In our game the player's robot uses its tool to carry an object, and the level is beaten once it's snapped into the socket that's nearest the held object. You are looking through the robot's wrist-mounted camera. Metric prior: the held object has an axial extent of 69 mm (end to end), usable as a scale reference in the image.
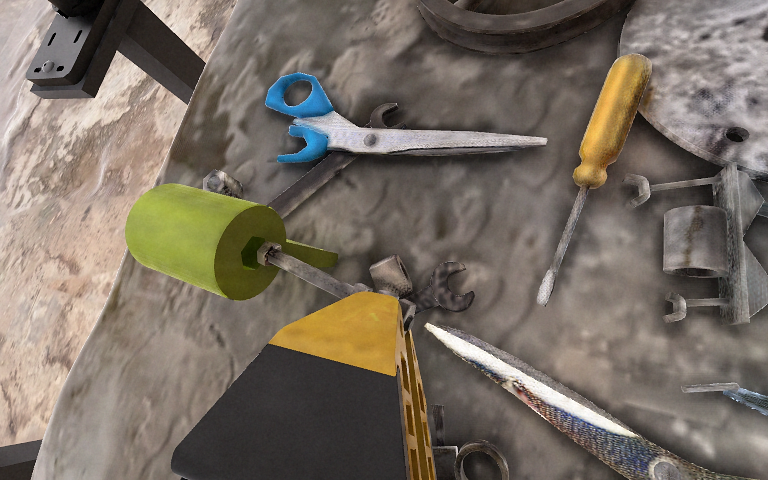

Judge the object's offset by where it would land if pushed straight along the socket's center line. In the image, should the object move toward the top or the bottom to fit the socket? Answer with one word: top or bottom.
bottom

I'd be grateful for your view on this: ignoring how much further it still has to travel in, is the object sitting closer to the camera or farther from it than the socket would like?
farther

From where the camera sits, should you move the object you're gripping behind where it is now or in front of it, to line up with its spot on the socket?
In front

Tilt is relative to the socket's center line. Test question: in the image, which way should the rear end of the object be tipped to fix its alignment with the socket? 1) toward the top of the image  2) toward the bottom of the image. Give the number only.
1
